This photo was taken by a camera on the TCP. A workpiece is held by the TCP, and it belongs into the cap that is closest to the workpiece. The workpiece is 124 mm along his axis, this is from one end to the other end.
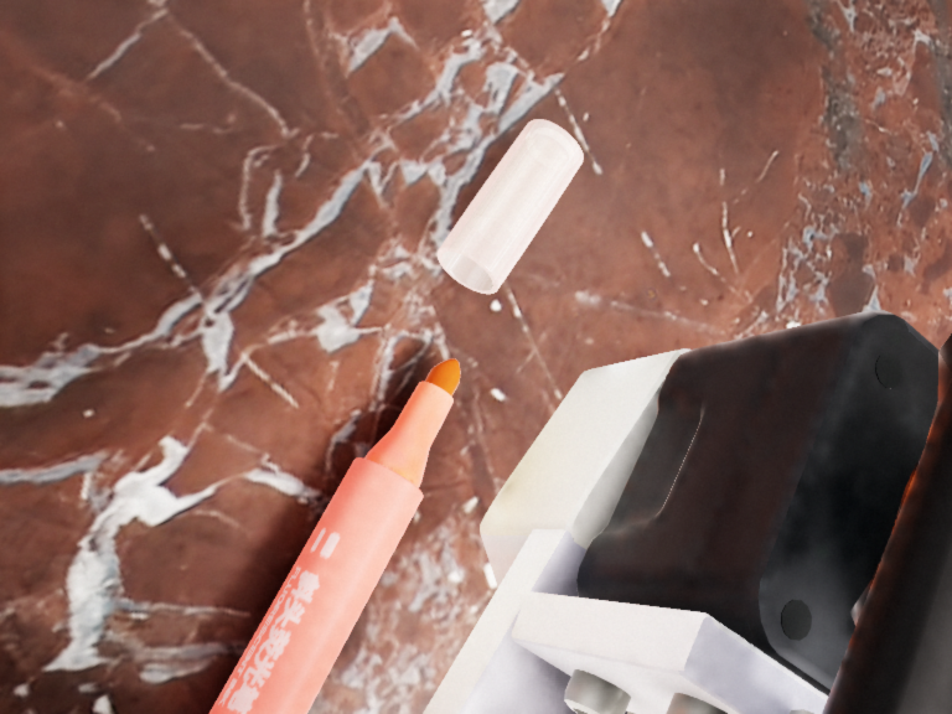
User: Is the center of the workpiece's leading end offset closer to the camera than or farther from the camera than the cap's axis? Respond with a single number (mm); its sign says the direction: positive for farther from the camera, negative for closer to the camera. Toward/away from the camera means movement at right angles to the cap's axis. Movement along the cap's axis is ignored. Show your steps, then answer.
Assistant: Leading end at [453, 361], cap at [467, 271]
Gap along the axis ≈ 16.8 mm
Pushed straight in, it lands at [496, 295]
Its miss has a component of 3.7 px farther from the camera
Scale that way ≈ 2.02 px/mm
Offset = 3.7 / 2.02 = 1.8 mm
=> 1.8
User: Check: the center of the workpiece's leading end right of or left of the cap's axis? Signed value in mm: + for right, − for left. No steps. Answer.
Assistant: 7.7
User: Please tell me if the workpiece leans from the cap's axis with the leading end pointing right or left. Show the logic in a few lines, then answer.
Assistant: Leading end at [453, 361]
50 mm back along its center line: [326, 591]
If it were straight, that would be at [309, 580]
The difference has a component of 20.3 px right
At about 5.54 px/mm, that's 20.3 / 5.54 = 3.7 mm
Its rear end leans asin(3.7 / 50) = 4° that way, so its leading end points left
=> left
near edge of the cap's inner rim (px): [473, 261]
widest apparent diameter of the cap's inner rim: 57 px
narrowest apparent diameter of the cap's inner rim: 23 px
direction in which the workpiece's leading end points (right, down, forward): [0.45, -0.83, 0.33]
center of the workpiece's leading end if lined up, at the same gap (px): [422, 337]
